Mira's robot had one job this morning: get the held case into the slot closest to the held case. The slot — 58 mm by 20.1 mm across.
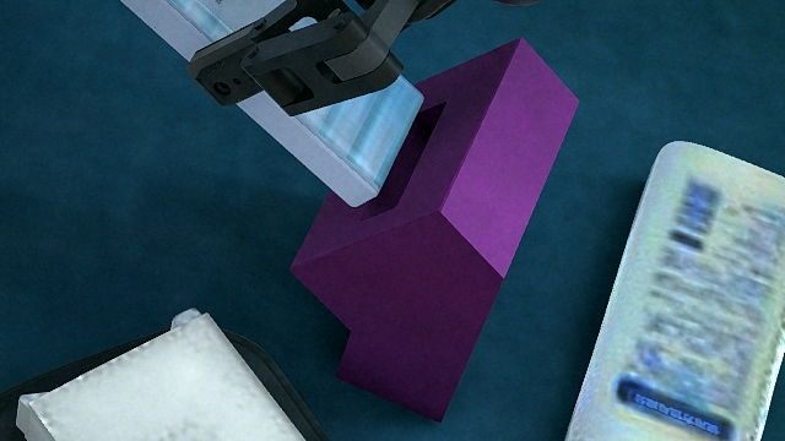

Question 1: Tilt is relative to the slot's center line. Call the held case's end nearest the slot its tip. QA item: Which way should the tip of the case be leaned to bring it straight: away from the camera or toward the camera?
The tip should be leaned 3° away from the camera.
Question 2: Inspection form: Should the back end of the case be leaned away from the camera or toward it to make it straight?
The back end should be leaned 3° toward the camera.
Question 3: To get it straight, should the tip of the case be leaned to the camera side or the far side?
Lean it 3° to the far side.
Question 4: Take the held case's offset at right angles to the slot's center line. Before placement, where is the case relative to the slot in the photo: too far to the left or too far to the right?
It's too far to the left.
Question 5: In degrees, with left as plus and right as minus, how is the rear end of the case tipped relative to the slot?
+3°
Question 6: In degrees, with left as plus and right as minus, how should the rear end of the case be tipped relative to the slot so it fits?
-3°
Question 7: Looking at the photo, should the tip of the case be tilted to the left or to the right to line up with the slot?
To the left.
